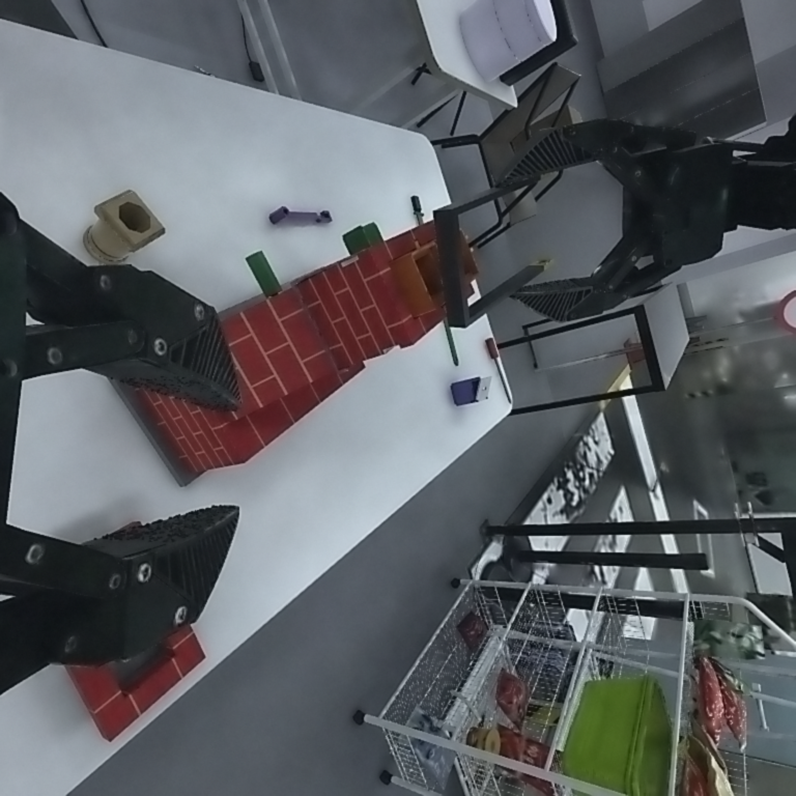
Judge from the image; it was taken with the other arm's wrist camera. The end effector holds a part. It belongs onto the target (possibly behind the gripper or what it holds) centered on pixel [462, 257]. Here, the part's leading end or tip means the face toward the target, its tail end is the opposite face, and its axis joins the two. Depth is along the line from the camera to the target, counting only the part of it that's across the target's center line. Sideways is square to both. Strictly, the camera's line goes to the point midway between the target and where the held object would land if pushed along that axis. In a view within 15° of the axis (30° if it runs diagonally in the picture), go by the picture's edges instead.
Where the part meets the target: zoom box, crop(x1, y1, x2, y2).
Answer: crop(330, 100, 590, 360)
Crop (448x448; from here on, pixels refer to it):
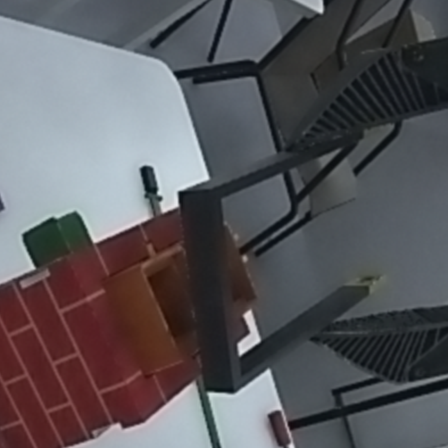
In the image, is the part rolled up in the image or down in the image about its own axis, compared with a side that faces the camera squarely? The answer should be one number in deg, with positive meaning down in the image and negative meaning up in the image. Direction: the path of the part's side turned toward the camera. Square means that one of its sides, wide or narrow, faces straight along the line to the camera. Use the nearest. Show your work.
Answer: Across its leading end, its midline runs from (279, 152) to (293, 329)
Square to the camera, that would run from (289, 151) to (284, 333)
So it's rolled about 13° down in the image
So: 13
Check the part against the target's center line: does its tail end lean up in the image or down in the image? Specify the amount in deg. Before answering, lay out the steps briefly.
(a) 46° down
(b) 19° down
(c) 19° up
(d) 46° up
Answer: Leading end at (286, 245)
10 mm back along its center line: (307, 244)
If it were straight, that would be at (307, 236)
The difference has a component of 7.6 px down in the image
At about 2.38 px/mm, that's 7.6 / 2.38 = 3.2 mm
Its tail end leans asin(3.2 / 10) = 19° that way, so its leading end points up in the image
So: b
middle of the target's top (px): (228, 271)
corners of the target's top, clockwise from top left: (190, 237), (227, 217), (261, 301), (228, 327)
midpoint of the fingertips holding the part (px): (255, 253)
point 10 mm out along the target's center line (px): (247, 263)
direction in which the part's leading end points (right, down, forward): [-0.78, -0.16, 0.60]
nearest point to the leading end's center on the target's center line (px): (287, 245)
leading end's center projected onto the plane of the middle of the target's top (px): (227, 270)
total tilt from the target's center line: 20°
